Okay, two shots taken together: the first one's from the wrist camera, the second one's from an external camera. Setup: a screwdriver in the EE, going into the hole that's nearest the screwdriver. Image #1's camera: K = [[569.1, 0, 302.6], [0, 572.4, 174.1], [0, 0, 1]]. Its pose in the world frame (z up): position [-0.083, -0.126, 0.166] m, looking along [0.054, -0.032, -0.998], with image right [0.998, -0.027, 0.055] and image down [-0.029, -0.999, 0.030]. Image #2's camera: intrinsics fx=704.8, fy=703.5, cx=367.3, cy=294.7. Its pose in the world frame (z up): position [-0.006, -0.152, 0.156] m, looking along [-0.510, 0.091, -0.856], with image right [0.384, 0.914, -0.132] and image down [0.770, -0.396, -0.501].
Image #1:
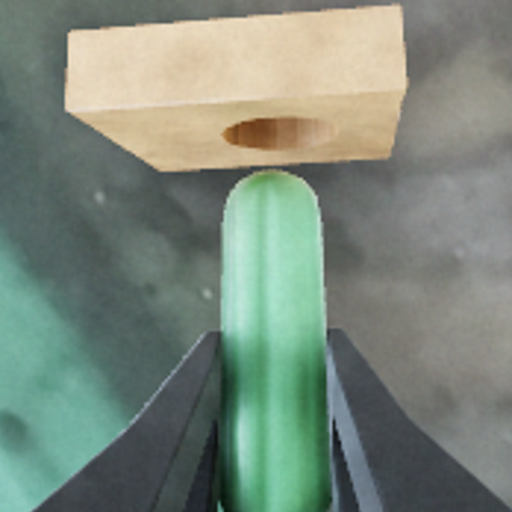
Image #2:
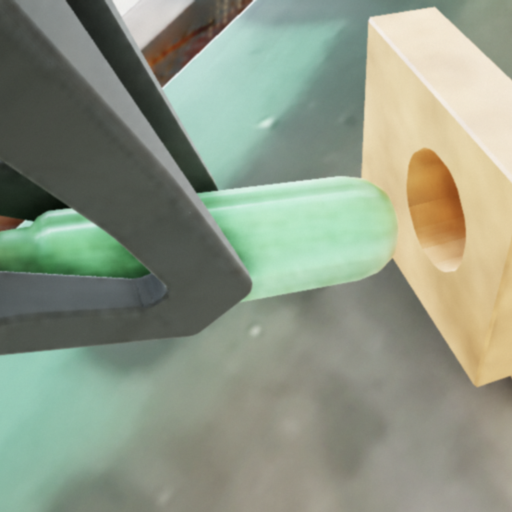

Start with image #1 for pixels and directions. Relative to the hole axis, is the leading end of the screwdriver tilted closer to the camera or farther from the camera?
farther

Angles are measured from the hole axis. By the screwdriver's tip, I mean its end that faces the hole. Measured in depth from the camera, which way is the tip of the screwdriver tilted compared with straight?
Away from the camera

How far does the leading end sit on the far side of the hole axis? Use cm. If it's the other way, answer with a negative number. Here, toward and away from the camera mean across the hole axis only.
0.3

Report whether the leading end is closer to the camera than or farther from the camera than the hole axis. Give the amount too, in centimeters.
0.3 cm farther

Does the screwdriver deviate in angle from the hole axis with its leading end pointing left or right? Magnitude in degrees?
1° right

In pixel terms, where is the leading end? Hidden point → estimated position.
(271, 175)

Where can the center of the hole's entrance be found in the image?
(280, 135)

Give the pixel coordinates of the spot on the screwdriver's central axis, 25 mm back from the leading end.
(273, 299)

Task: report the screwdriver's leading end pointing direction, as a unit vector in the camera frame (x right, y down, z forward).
[-0.03, -0.94, 0.34]

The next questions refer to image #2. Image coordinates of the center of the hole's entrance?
(434, 211)

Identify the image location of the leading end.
(390, 222)

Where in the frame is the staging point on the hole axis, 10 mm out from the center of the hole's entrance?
(385, 223)

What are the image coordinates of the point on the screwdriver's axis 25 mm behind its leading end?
(263, 241)

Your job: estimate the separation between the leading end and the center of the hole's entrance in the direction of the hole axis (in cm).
0.8

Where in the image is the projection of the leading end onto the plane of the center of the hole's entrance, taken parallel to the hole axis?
(427, 213)

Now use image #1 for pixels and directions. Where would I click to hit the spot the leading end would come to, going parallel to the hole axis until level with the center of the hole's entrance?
(270, 139)
